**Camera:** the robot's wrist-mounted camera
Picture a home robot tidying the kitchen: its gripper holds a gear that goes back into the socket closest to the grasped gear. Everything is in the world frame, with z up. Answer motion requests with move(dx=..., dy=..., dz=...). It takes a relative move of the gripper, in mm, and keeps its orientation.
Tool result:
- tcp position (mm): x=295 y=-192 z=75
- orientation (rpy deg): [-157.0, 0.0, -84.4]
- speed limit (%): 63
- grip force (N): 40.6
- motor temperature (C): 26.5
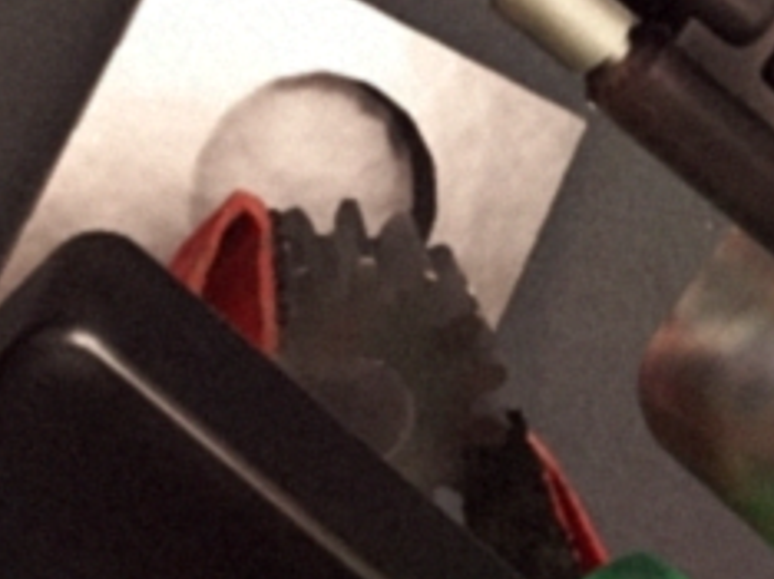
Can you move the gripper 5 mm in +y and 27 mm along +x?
move(dx=27, dy=5, dz=0)

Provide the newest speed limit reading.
63%
